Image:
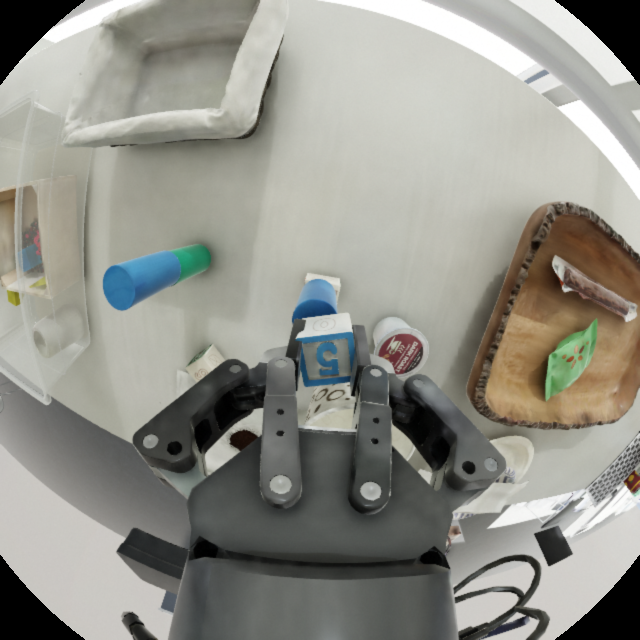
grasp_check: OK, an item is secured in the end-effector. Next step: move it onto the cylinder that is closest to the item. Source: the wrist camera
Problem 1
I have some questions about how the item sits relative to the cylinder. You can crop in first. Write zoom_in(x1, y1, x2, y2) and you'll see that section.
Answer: zoom_in(270, 270, 400, 400)
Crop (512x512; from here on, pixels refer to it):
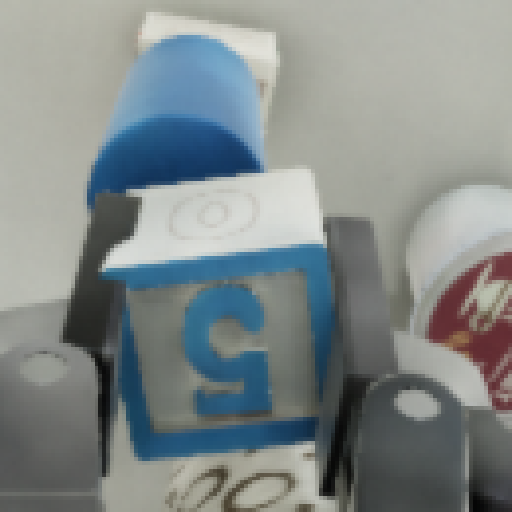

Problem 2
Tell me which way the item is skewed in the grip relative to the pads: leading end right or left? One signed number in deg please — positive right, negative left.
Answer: 0

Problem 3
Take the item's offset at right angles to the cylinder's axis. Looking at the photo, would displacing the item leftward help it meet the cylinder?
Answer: Yes

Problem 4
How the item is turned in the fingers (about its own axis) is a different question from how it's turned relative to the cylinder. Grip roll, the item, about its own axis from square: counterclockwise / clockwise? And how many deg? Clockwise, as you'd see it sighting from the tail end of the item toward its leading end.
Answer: Counterclockwise, 13°

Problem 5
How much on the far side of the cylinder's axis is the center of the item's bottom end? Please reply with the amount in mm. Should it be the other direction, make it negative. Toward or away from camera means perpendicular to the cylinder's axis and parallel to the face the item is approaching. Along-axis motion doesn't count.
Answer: +8

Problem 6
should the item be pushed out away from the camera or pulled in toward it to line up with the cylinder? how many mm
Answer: pulled in toward the camera, 8 mm
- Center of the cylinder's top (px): (177, 202)
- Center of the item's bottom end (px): (228, 267)
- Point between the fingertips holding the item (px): (228, 258)
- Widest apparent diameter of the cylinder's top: 184 px
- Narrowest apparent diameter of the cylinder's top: 168 px
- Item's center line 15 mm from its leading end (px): (228, 311)
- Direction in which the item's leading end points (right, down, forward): [0.03, -0.36, 0.93]
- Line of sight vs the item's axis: 25°
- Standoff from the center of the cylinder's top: 7 mm
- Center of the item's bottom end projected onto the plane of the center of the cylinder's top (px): (228, 249)
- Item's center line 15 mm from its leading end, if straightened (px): (228, 311)
